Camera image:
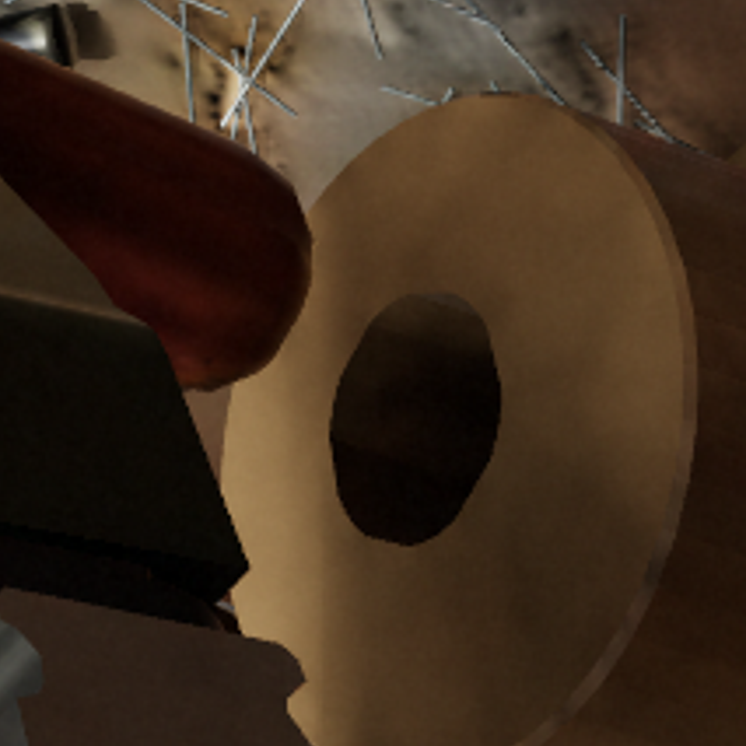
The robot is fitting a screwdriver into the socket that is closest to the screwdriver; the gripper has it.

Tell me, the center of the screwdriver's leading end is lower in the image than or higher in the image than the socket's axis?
higher

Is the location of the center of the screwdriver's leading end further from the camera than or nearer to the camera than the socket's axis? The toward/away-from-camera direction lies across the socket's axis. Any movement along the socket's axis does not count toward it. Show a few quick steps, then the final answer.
Leading end at x=281, y=305, socket at x=409, y=414
Gap along the axis ≈ 17.5 mm
Pushed straight in, it lands at x=481, y=372
Its miss has a component of 58.3 px nearer to the camera
Scale that way ≈ 8.09 px/mm
Offset = 58.3 / 8.09 = 7.2 mm
Answer: nearer

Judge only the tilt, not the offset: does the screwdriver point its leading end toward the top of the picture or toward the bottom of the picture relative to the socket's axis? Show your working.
Leading end at x=281, y=305
20 mm back along its center line: x=44, y=200
If it were straight, that would be at x=47, y=226
The difference has a component of 25.3 px toward the top of the picture
At about 12.7 px/mm, that's 25.3 / 12.7 = 2.0 mm
Its tail end leans asin(2.0 / 20) = 6° that way, so its leading end points toward the bottom of the picture
Answer: down

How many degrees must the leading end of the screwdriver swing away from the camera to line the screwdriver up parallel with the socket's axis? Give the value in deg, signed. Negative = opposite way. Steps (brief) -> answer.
If it were straight, the screwdriver would be seen about 60° from end-on
It's seen about 69° from end-on
Its tail end leans 69 - 60 = 9° further from the camera, so its leading end points nearer to the camera
Answer: +9
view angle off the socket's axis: 56°
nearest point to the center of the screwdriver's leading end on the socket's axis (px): x=218, y=351
